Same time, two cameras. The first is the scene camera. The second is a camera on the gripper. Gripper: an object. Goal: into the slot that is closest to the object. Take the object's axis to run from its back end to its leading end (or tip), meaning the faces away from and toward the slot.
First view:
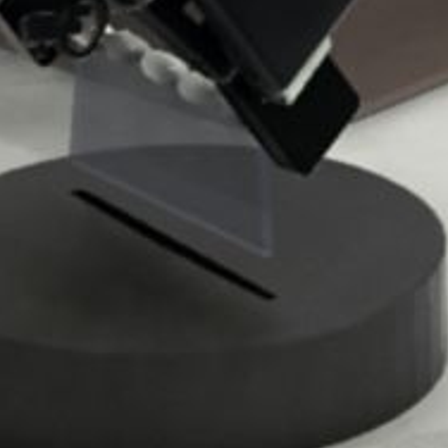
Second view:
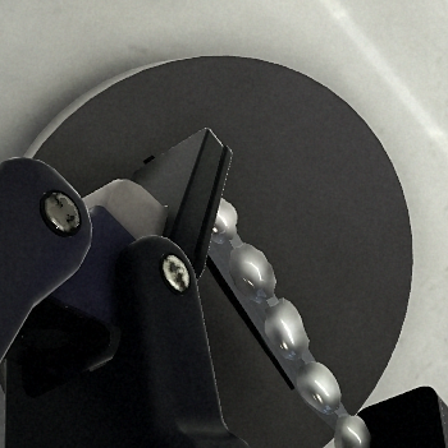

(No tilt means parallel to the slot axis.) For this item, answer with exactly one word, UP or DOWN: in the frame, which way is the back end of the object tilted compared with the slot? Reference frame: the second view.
UP
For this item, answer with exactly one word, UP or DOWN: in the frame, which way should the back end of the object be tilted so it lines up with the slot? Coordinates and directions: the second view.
DOWN
